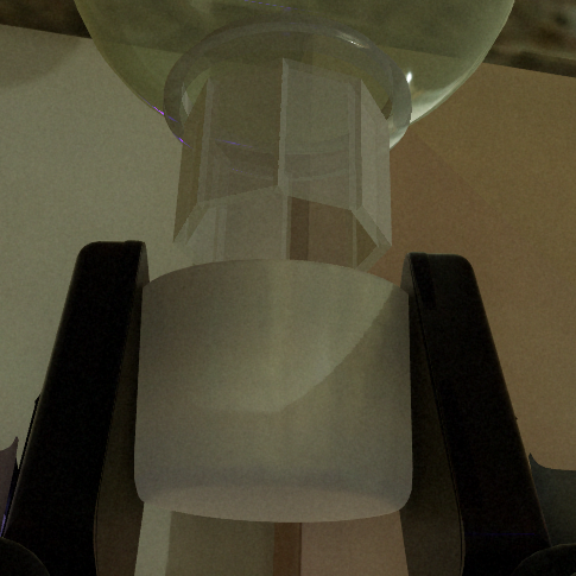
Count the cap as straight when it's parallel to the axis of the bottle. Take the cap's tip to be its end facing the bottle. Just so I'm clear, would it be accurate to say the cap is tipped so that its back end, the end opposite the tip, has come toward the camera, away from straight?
No
